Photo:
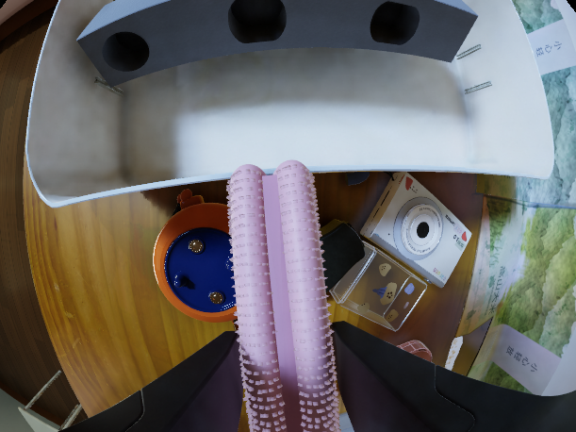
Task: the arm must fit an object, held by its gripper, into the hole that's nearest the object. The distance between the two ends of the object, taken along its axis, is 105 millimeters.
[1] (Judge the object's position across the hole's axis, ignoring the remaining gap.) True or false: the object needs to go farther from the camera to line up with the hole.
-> False

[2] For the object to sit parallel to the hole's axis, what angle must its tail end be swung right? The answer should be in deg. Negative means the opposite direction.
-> 0

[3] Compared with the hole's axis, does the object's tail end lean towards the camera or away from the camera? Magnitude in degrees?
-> Away, 1°

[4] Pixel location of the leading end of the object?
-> [269, 171]

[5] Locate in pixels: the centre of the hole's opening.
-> [257, 20]

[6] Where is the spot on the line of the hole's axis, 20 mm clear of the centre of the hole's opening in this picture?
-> [258, 38]

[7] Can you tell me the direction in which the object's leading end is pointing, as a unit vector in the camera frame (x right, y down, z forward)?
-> [-0.10, -0.96, 0.24]

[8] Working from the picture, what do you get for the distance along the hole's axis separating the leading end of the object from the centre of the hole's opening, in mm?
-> 89.7 mm

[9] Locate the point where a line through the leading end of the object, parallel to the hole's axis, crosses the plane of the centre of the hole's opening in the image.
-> [258, 25]
